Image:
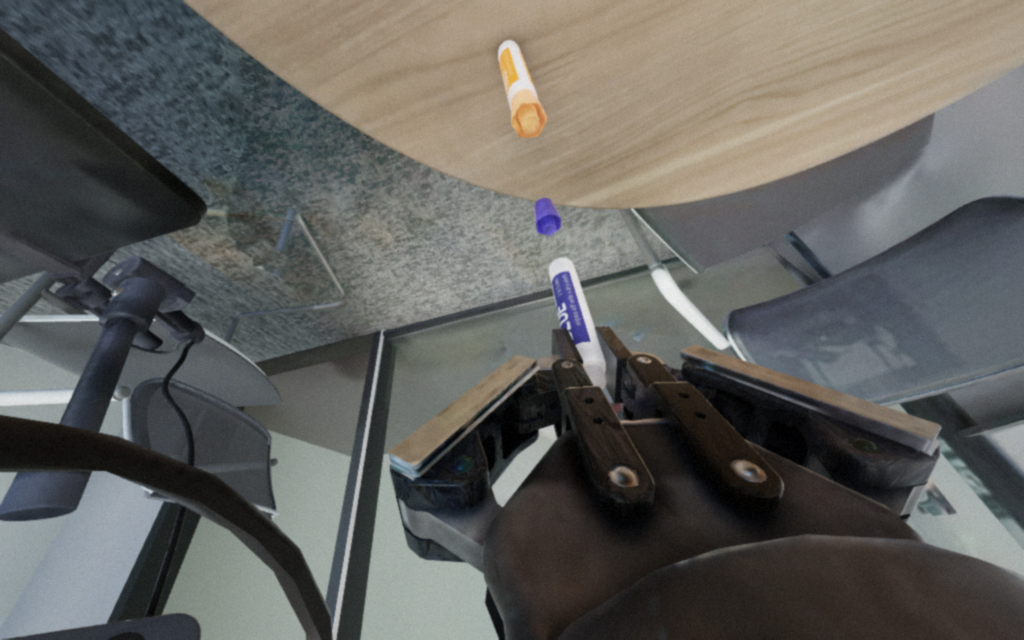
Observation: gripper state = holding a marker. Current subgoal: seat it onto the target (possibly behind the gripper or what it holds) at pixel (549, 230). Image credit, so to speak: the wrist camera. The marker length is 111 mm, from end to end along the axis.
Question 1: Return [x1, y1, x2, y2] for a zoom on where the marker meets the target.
[490, 180, 640, 330]
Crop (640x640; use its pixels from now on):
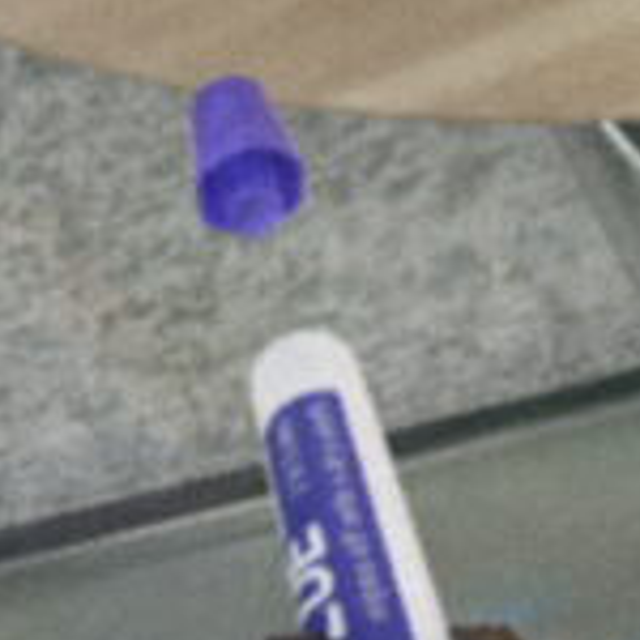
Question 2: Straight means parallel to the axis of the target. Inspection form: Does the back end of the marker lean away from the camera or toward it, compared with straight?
The back end leans 14.1° toward the camera.
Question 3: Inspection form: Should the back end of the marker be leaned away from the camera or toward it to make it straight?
The back end should be leaned 14.1° away from the camera.
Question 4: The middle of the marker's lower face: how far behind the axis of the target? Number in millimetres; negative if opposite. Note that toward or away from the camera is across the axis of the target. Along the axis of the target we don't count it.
6
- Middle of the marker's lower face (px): (303, 377)
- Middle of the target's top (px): (255, 213)
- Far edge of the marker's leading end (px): (315, 420)
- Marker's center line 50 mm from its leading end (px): (358, 578)
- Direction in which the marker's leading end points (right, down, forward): [-0.03, -0.65, 0.76]
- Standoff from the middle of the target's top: 34 mm
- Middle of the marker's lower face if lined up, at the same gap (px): (293, 353)
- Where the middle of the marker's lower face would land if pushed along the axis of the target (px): (266, 238)
